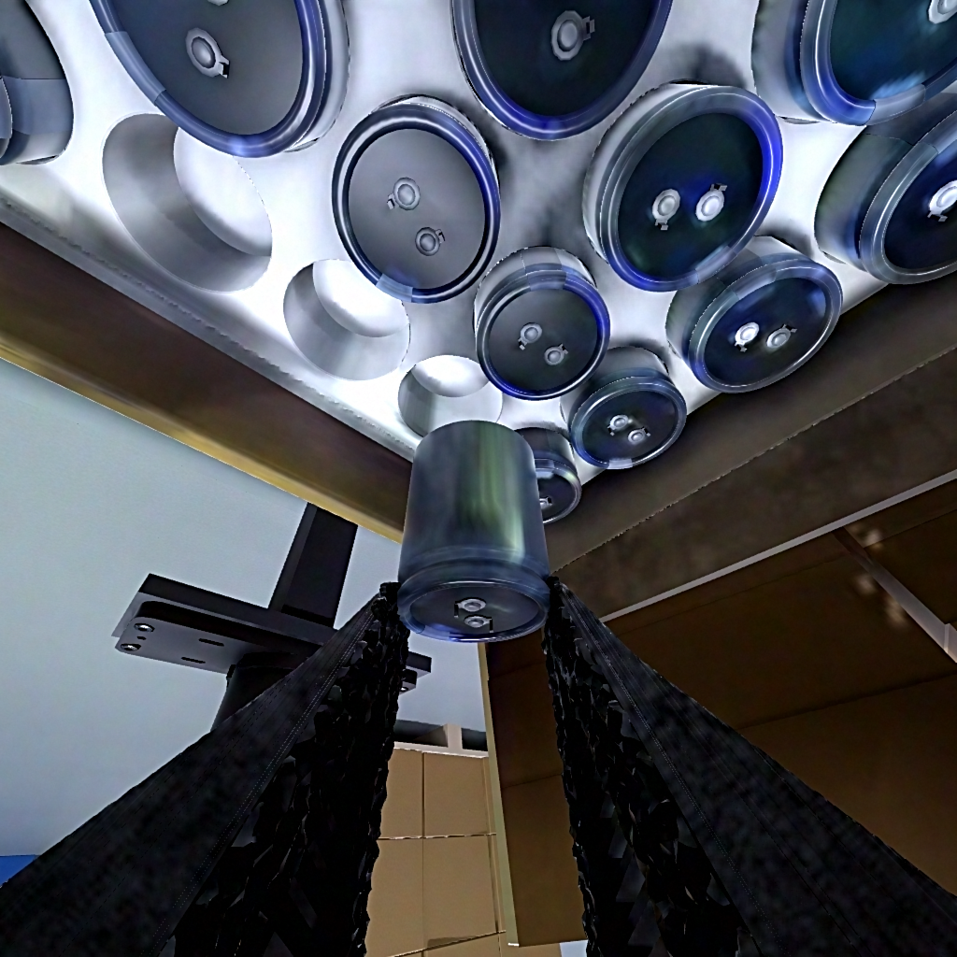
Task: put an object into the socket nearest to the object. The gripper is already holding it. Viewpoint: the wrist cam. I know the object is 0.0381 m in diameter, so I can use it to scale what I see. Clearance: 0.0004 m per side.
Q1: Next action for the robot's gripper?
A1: Tilt the object's back end 4° towards the camera, pivoting on its leading end. Shift the object 8.5 mm left. Then push it straight in.
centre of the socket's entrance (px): (450, 404)
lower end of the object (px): (473, 463)
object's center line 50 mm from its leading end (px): (474, 617)
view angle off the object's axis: 47°
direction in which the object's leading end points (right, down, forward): [-0.01, -0.76, 0.65]
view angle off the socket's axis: 35°
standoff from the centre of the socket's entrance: 32.3 mm
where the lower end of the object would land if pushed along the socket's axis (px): (472, 404)
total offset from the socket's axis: 8.5 mm
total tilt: 4°
